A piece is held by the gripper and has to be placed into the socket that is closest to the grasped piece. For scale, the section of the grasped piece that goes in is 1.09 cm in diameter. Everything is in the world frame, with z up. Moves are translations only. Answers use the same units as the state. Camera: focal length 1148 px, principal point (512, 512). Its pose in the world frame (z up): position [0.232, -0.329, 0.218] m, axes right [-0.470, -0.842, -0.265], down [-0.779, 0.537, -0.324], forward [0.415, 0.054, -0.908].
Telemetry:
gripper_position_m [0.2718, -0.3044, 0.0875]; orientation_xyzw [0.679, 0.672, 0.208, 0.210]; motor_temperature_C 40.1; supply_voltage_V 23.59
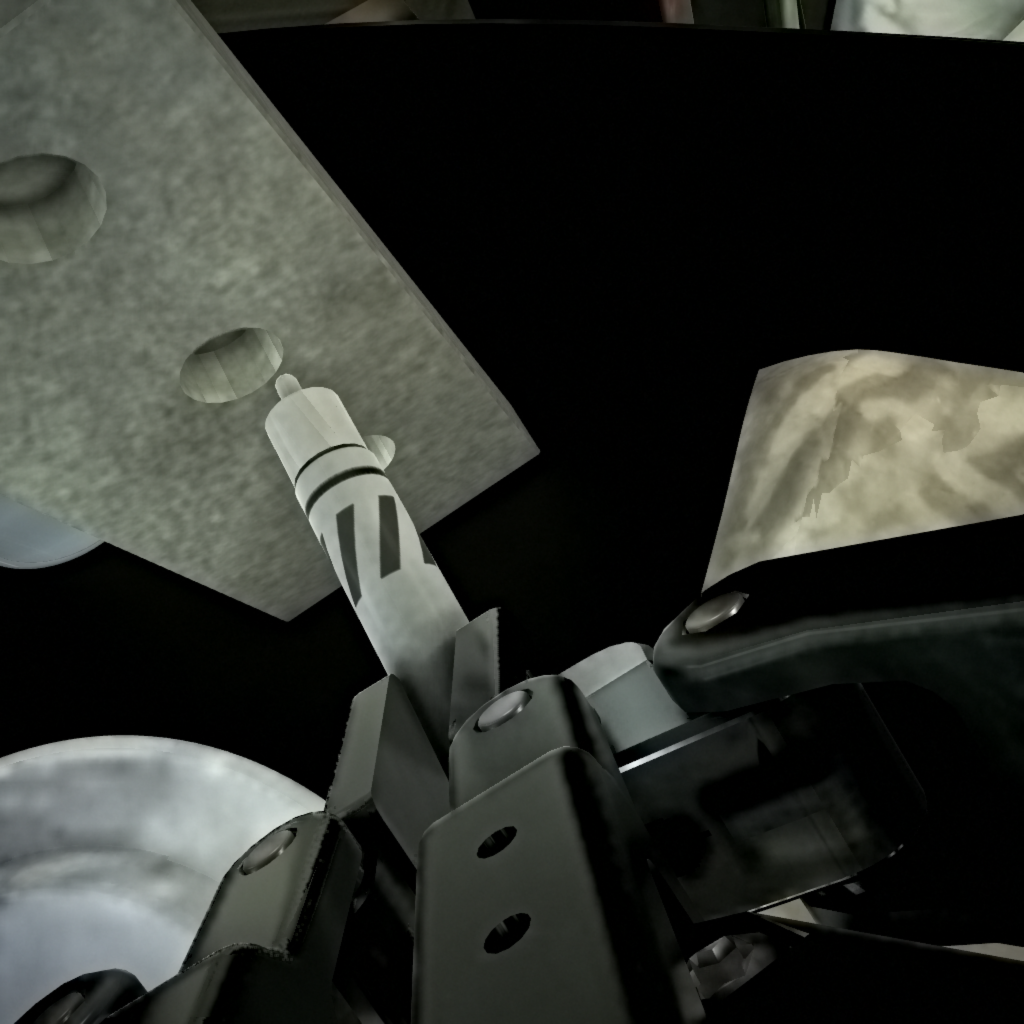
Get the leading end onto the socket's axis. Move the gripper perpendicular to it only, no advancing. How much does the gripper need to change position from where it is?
[0.0000, 0.0066, -0.0036]
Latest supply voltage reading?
23.59 V
